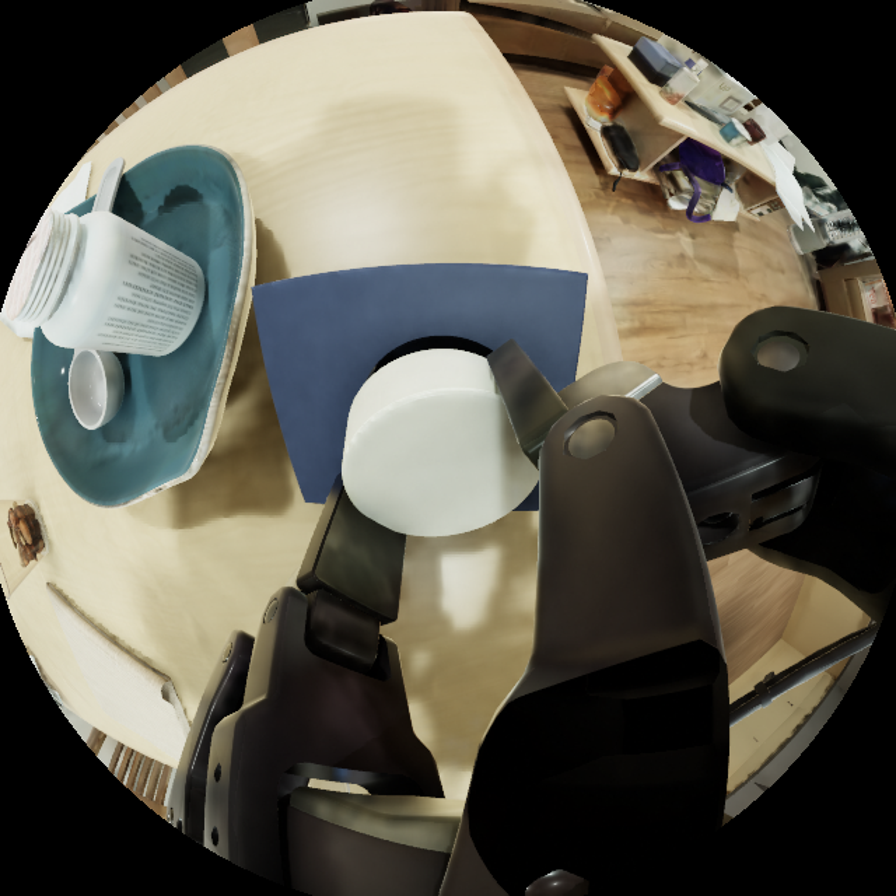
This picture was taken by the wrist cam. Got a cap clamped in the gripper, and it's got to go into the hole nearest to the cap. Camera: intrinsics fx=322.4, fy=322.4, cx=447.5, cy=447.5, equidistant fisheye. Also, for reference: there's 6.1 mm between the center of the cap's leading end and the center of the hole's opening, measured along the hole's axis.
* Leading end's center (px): (437, 430)
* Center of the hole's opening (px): (442, 420)
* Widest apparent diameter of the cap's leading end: 176 px
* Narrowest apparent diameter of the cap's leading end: 140 px
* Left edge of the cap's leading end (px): (348, 430)
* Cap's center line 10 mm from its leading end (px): (443, 458)
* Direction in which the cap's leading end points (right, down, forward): [-0.14, -0.66, 0.74]
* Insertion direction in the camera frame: [0.04, -0.55, 0.84]
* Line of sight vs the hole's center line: 28 degrees
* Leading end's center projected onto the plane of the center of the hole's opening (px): (439, 419)
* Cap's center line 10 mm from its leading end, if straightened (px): (434, 453)
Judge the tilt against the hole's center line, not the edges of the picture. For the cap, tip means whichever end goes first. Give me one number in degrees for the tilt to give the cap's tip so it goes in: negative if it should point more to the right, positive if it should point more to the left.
-12°
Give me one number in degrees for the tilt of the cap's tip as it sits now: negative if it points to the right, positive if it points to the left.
+12°
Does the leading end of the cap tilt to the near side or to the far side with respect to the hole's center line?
Near side
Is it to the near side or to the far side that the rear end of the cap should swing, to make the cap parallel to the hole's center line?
Near side
